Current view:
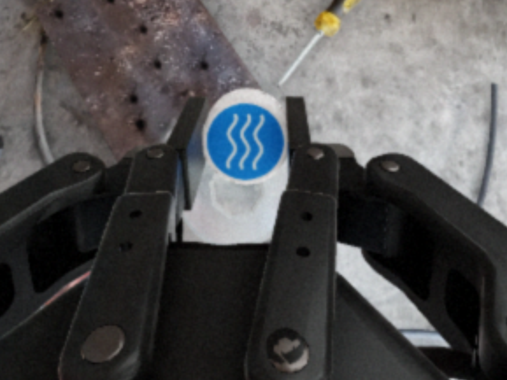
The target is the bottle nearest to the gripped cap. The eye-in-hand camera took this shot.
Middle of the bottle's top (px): x=237, y=188
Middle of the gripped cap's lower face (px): x=247, y=130
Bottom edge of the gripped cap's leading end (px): x=248, y=172
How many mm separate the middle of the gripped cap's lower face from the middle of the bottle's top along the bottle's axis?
Hard to tell from nearly end-on: probably 40 to 63 mm. A side view would help.
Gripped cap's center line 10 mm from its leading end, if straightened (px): x=248, y=128
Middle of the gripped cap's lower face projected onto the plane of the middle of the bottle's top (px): x=244, y=137
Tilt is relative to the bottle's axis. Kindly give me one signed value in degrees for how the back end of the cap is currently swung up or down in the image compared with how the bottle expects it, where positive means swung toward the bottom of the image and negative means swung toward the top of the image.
+19°
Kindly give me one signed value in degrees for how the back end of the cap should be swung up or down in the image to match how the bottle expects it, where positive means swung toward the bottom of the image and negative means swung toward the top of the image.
-19°
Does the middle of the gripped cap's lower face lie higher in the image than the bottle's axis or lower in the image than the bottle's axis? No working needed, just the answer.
Higher
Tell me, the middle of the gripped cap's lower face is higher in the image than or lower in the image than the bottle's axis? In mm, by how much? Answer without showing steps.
Higher, 23.2 mm
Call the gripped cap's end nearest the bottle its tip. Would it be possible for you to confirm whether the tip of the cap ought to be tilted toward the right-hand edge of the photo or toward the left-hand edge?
It ought to be tilted toward the left-hand edge.
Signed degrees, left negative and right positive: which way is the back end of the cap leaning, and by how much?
-5°
